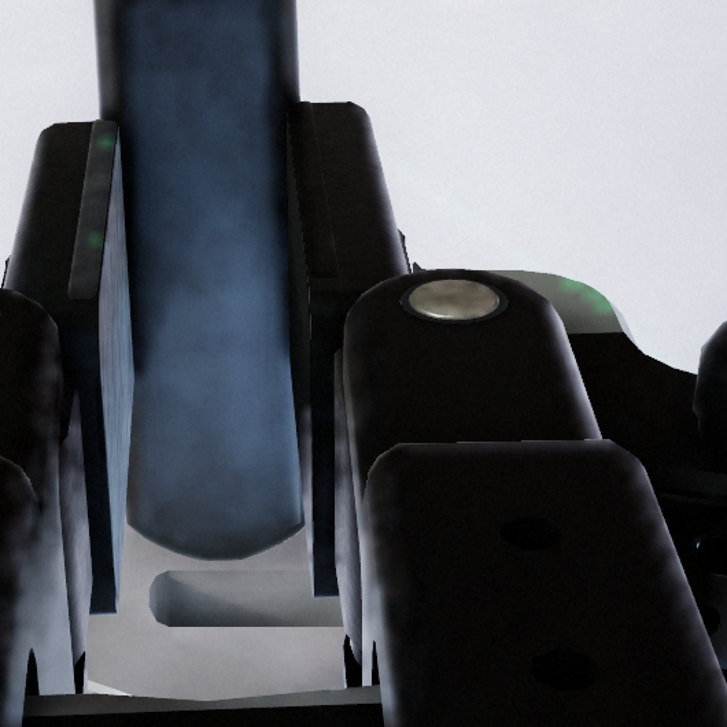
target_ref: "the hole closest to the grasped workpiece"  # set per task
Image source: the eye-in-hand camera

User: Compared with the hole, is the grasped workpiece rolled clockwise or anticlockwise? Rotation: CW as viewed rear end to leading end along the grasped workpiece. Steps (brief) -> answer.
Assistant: Across its leading end, its midline runs from (161, 556) to (279, 555)
Matched to the hole, that would run from (161, 558) to (278, 553)
So it's rolled about 3° clockwise
So: Clockwise
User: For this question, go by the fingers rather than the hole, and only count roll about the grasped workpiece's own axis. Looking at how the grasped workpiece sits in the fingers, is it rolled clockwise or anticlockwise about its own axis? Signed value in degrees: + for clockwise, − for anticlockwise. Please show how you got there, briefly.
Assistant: Across its leading end, its midline runs from (161, 556) to (279, 555)
Square in the fingers, that would run from (161, 558) to (279, 554)
So it's rolled about 2° clockwise
So: 2
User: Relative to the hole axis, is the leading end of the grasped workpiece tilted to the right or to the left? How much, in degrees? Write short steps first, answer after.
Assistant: Leading end at (220, 556)
30 mm back along its center line: (206, 236)
If it were straight, that would be at (227, 231)
The difference has a component of 20.2 px to the left
At about 12.78 px/mm, that's 20.2 / 12.78 = 1.6 mm
Its rear end leans asin(1.6 / 30) = 3° that way, so its leading end points to the right
So: Right, 3 degrees
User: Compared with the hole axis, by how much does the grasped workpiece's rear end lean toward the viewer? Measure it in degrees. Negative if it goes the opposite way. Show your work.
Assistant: Leading end at (220, 556)
30 mm back along its center line: (206, 236)
If it were straight, that would be at (227, 231)
The difference has a component of 4.0 px toward the viewer
At about 4.91 px/mm, that's 4.0 / 4.91 = 0.8 mm
Its rear end leans asin(0.8 / 30) = 2° that way, so its leading end points away from the viewer
So: 2
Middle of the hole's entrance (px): (271, 597)
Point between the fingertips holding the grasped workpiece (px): (206, 229)
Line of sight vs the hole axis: 56 degrees
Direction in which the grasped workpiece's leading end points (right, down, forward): [0.05, 0.87, 0.48]
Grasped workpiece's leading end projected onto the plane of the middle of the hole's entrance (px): (219, 594)
